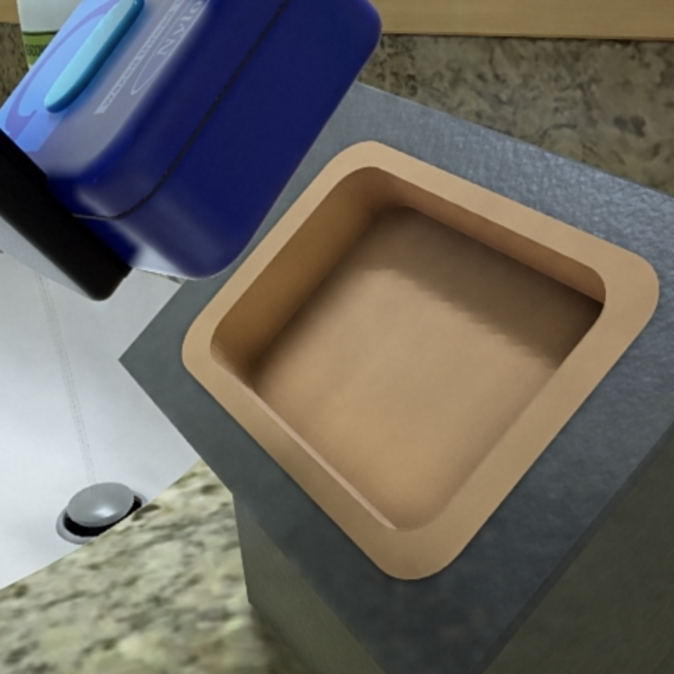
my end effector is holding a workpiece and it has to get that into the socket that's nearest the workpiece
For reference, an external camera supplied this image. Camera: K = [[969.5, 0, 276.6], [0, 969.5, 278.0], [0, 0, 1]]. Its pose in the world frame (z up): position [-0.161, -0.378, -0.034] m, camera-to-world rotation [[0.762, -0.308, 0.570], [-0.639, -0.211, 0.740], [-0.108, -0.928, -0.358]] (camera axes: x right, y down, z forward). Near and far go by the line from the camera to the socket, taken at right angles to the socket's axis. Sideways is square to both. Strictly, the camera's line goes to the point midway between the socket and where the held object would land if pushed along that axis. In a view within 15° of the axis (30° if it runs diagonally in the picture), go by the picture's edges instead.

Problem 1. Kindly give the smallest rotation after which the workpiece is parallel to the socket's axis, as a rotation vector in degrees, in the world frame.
[7, 0, 5]

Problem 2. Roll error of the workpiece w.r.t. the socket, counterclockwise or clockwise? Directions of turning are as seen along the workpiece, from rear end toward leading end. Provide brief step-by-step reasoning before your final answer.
Across its leading end, its midline runs from (119, 269) to (274, 41)
Matched to the socket, that would run from (108, 263) to (290, 40)
So it's rolled about 13° counterclockwise
=> counterclockwise

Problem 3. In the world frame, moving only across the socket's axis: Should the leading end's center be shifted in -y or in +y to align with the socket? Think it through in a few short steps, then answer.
Move down in the image ≈ -0.8 mm, along [-0.73, 0.33, -0.60]
Move away from the camera ≈ -6.7 mm, along [0.28, 0.94, 0.18]
y: -0.8 × 0.33 + -6.7 × 0.94 = -6.6 mm
=> -y

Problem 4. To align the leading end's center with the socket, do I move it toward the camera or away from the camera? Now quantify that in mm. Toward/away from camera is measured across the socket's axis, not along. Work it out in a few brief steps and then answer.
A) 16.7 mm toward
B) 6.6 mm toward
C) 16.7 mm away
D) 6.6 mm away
Leading end at (199, 151), socket at (379, 320)
Gap along the axis ≈ 38.5 mm
Pushed straight in, it lands at (354, 303)
Its miss has a component of 29.5 px away from the camera
Scale that way ≈ 4.44 px/mm
Offset = 29.5 / 4.44 = 6.6 mm
=> B

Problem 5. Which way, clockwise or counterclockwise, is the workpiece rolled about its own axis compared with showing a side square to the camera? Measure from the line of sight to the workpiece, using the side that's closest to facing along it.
counterclockwise

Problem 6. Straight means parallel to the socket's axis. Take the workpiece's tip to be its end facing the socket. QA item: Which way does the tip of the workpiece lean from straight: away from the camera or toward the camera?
The tip leans 8° toward the camera.

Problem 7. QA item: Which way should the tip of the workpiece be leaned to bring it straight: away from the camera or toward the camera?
The tip should be leaned 8° away from the camera.

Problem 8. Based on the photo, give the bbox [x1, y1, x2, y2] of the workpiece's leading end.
[45, 14, 405, 292]

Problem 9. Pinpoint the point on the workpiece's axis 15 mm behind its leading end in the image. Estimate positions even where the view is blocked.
(114, 75)

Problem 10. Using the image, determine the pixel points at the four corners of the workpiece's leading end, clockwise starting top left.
(182, 60), (405, 14), (226, 292), (45, 253)

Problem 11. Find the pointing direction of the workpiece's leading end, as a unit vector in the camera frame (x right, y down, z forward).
[0.67, 0.56, 0.49]
